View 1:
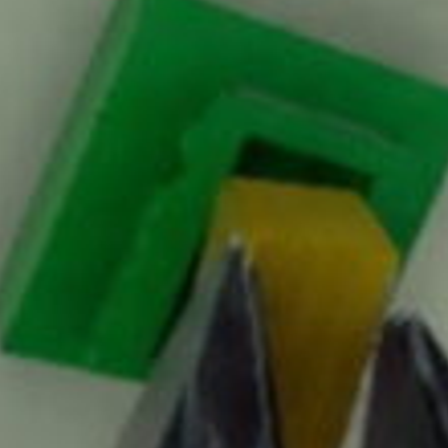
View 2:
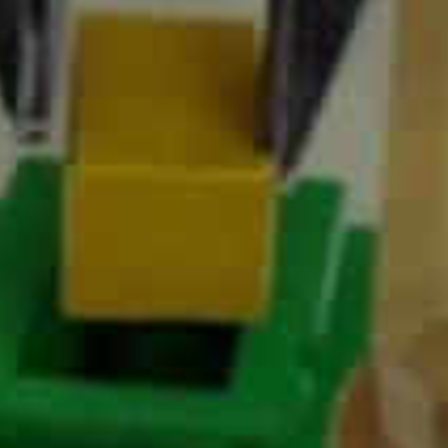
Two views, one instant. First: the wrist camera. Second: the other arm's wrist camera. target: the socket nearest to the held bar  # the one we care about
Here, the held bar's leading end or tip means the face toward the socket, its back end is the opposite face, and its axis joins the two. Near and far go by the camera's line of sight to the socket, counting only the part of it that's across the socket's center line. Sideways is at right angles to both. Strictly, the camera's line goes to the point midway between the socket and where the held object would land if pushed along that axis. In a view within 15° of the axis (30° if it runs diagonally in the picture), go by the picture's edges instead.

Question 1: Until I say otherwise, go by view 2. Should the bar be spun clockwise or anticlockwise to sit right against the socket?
clockwise
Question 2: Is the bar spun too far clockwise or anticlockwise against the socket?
anticlockwise
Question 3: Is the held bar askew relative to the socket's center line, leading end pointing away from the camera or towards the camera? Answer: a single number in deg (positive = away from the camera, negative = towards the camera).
-3.1
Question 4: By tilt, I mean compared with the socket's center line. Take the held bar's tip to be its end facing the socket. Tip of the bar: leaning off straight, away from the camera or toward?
Toward
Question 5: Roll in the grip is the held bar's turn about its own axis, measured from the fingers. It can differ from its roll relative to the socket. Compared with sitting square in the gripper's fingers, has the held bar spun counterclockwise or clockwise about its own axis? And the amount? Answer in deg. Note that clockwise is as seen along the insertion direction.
7.8° counterclockwise
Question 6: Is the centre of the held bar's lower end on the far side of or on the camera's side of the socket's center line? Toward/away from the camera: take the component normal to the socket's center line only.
far side
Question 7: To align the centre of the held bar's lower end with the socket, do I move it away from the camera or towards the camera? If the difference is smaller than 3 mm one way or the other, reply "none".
none
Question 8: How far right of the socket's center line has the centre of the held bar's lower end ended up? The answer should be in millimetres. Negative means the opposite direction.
+1
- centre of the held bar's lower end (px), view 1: [263, 289]
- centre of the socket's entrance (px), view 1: [266, 264]
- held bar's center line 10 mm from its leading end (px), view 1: [285, 339]
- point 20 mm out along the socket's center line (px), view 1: [330, 356]
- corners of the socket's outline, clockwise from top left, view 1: [245, 132], [380, 174], [285, 387], [147, 358]
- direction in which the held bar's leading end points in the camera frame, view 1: [-0.29, -0.28, 0.91]
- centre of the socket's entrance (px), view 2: [149, 280]
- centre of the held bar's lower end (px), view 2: [163, 235]
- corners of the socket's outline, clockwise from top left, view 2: [79, 178], [275, 193], [228, 394], [8, 376]
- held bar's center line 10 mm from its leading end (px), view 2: [168, 132]
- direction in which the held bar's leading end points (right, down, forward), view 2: [-0.12, 0.82, 0.55]
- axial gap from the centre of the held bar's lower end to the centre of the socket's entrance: 4 mm
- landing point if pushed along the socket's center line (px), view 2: [164, 271]
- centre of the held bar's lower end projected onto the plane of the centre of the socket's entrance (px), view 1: [253, 273]
